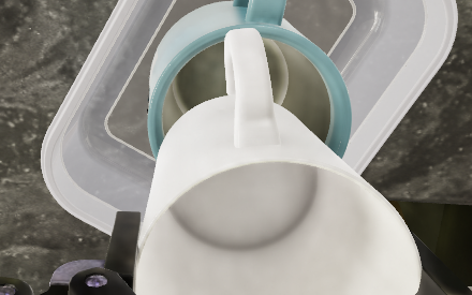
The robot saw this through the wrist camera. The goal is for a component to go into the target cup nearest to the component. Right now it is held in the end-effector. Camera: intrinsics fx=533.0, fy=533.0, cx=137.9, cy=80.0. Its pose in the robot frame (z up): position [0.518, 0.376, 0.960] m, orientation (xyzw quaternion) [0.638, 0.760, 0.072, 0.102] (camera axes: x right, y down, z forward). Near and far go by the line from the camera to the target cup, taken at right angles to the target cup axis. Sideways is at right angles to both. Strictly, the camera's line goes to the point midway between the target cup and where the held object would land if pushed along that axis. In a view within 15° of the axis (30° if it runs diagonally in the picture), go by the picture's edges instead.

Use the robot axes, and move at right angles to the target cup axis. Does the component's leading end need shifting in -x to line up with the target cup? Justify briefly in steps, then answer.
Move right ≈ 10.7 mm, along [-0.50, 0.87, 0.00]
Move away from the camera ≈ -16.0 mm, along [0.87, 0.50, 0.00]
x: 10.7 × -0.5 + -16.0 × 0.87 = -19.3 mm
Final answer: Yes

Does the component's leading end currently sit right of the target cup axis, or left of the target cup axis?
Left

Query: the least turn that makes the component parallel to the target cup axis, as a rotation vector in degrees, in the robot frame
[-1, 2, 0]

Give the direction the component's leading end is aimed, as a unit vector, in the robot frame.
[0.04, 0.01, -1.00]

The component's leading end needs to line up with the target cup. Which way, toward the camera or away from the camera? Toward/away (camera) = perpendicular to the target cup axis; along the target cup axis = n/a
Toward

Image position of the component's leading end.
(236, 173)

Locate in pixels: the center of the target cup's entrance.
(248, 125)

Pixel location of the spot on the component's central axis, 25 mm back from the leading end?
(244, 199)

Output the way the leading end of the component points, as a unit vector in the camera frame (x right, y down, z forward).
[0.07, -0.20, 0.98]

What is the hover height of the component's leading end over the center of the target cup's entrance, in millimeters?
5.0

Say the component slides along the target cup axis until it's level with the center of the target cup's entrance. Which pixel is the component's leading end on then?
(235, 168)

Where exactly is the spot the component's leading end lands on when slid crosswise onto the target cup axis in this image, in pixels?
(250, 129)
